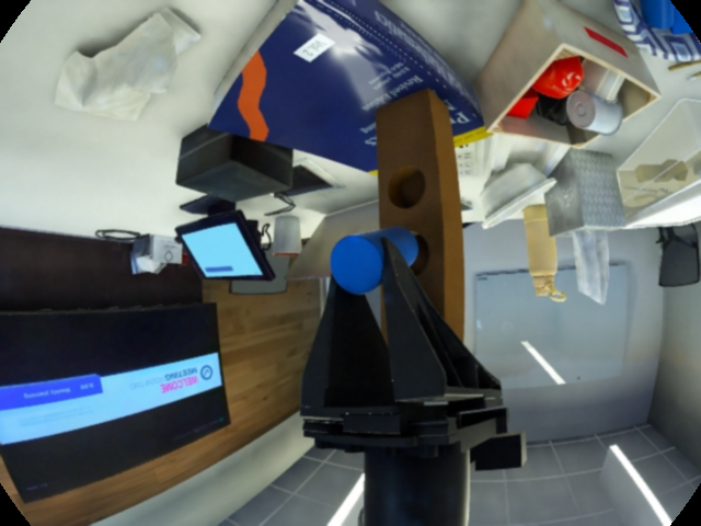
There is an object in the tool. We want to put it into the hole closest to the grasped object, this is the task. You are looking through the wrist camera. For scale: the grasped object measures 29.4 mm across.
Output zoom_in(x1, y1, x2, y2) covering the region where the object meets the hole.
zoom_in(270, 140, 470, 340)
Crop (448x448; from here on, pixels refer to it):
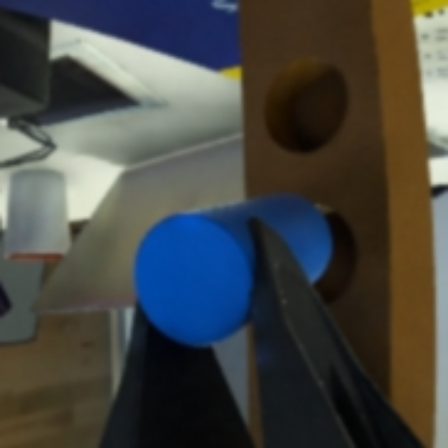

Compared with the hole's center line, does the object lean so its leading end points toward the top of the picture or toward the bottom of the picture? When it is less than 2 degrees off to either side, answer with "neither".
up

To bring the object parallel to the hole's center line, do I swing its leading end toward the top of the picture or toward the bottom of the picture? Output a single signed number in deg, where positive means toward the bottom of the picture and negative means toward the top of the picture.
+11

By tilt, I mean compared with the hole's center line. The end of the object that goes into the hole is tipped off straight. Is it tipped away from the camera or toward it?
away

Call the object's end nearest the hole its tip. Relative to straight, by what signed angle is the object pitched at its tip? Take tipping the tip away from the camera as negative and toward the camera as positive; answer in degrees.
-16°

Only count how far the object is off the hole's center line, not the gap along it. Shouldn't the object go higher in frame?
No

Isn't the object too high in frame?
Yes

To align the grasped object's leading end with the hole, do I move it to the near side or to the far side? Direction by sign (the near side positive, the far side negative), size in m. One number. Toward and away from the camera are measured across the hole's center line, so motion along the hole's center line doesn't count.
-0.0034

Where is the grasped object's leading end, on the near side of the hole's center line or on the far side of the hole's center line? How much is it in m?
0.0034 m to the near side
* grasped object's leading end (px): [285, 242]
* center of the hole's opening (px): [310, 256]
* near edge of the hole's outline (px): [355, 262]
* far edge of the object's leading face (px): [240, 239]
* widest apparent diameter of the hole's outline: 104 px
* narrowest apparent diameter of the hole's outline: 87 px
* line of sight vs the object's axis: 22 degrees
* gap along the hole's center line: 0.0203 m
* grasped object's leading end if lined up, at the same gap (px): [274, 252]
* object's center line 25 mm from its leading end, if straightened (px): [232, 235]
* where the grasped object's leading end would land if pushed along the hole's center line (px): [320, 246]
